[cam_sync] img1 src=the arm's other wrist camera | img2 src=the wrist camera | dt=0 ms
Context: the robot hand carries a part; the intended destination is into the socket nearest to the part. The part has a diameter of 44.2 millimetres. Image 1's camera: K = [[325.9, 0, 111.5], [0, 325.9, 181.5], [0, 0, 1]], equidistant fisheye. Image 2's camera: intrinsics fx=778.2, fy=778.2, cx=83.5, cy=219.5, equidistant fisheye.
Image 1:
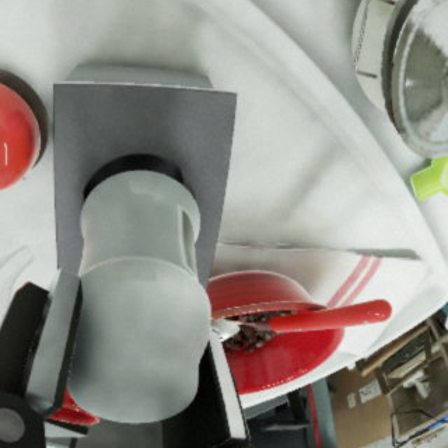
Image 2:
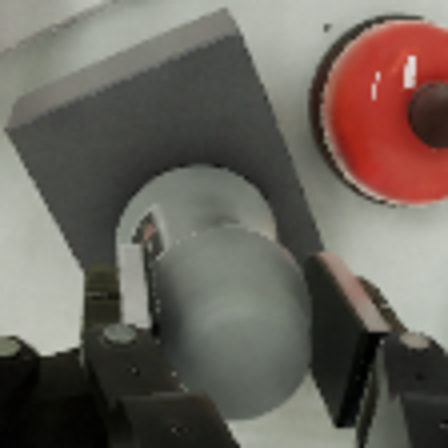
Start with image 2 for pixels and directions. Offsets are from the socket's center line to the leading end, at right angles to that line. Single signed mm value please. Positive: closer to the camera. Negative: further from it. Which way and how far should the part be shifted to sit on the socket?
-2.2

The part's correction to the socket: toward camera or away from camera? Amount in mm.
Away from camera, 2.2 mm.

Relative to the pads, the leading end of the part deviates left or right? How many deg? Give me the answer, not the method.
0 degrees

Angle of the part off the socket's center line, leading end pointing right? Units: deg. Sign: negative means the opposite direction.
-4

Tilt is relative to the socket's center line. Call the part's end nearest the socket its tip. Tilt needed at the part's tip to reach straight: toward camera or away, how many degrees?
Toward, 9°

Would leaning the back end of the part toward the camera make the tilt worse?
Yes

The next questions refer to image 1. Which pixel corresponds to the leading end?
(140, 223)

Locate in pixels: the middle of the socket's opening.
(138, 210)

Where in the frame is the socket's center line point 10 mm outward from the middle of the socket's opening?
(141, 222)

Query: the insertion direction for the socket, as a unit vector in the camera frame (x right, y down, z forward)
[-0.02, -0.32, 0.95]

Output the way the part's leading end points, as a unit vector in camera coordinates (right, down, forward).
[0.09, -0.44, 0.89]

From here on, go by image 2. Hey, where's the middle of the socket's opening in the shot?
(197, 238)

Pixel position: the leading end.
(196, 243)

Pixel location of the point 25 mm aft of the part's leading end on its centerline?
(209, 277)

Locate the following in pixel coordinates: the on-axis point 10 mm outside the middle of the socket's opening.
(200, 256)

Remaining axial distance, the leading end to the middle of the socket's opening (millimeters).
6.5 mm

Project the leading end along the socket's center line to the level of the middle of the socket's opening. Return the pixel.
(194, 232)

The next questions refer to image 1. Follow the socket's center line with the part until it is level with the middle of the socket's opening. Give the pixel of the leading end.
(138, 216)

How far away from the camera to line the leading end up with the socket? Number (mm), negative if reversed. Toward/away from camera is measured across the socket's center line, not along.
-2.2
